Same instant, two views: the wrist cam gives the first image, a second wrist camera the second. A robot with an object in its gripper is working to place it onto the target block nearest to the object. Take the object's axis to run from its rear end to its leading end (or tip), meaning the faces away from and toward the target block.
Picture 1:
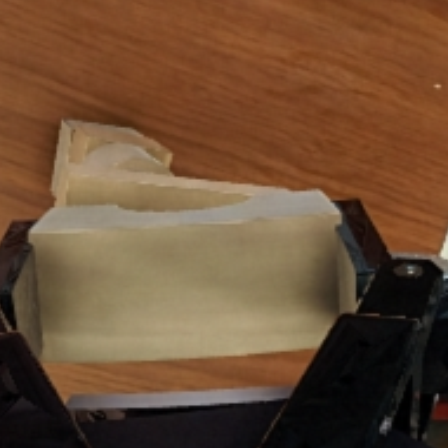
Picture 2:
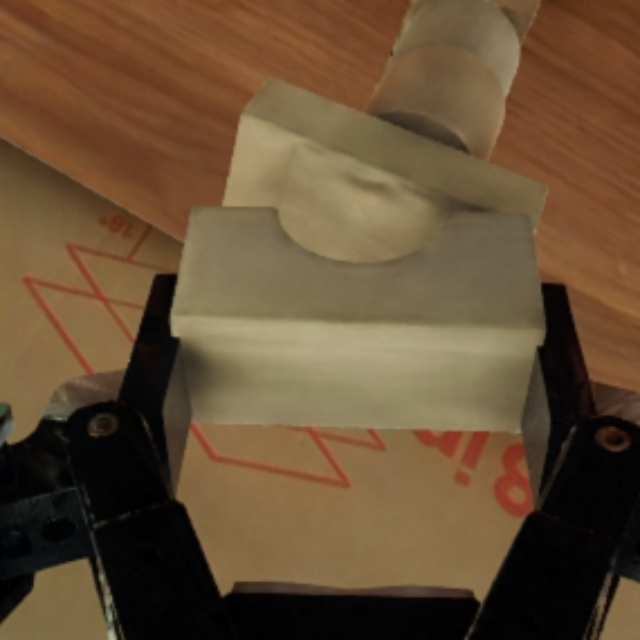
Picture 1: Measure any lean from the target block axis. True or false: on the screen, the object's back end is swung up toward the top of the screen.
True

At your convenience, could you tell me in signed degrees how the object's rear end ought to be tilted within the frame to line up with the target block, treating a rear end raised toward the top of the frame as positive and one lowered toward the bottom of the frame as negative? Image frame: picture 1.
-4°

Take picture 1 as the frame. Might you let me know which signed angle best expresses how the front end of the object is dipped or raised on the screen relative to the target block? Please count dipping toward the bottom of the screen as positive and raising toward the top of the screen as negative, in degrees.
+4°

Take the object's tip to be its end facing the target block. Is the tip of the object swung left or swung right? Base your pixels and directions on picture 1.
It's swung right.

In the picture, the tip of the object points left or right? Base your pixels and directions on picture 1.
right

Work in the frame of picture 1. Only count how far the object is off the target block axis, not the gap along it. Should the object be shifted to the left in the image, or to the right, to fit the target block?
It should be shifted to the right.

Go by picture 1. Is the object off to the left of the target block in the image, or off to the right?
It's off to the left.

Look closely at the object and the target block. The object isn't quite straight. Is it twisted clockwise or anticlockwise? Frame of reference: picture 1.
anticlockwise
